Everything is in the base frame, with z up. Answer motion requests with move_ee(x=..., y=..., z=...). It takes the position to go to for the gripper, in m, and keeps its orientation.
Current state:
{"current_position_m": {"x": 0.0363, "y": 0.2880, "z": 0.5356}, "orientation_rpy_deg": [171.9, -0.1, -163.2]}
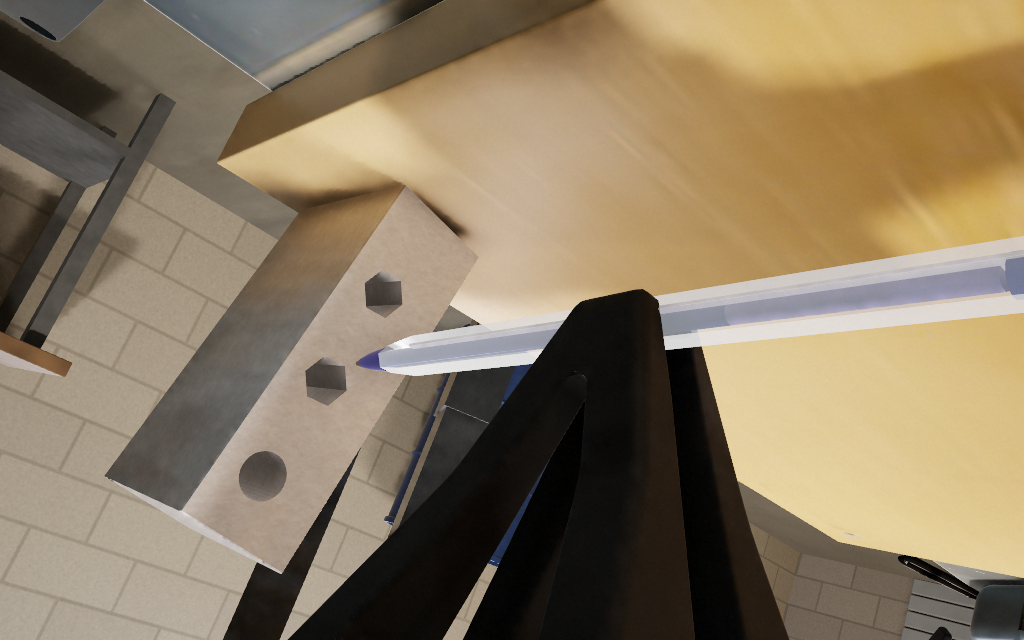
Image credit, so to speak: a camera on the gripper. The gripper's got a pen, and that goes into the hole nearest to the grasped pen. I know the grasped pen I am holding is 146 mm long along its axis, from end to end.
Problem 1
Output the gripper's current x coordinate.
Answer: 0.0363 m

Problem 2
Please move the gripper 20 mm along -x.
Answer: move_ee(x=0.0163, y=0.2880, z=0.5356)
